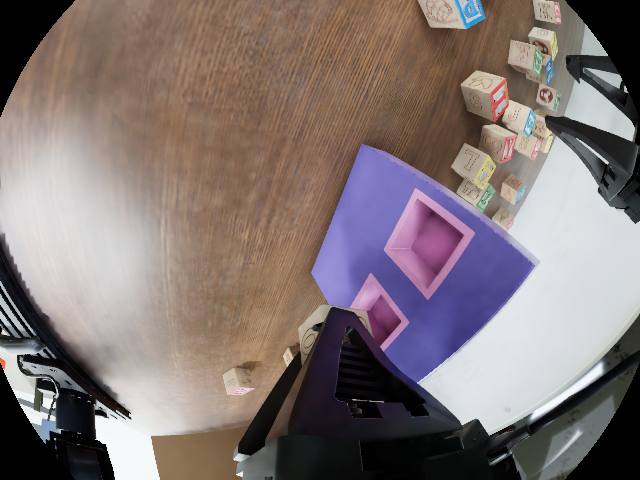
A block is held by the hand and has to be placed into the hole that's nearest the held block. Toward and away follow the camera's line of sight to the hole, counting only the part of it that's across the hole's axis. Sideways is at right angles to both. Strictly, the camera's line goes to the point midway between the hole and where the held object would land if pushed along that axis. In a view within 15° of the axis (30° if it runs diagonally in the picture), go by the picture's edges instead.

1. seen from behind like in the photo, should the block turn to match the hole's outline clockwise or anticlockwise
anticlockwise
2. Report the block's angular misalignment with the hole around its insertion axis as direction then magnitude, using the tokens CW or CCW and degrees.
CW 9
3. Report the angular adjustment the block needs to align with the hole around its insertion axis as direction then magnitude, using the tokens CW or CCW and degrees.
CCW 9
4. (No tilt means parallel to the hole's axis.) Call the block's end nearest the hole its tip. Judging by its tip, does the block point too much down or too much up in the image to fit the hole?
down
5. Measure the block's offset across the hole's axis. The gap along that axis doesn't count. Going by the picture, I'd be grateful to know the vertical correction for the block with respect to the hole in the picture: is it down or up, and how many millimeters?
Up, 13.2 mm
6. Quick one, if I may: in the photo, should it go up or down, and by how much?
Up, 13.2 mm
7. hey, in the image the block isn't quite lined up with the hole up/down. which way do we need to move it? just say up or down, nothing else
up
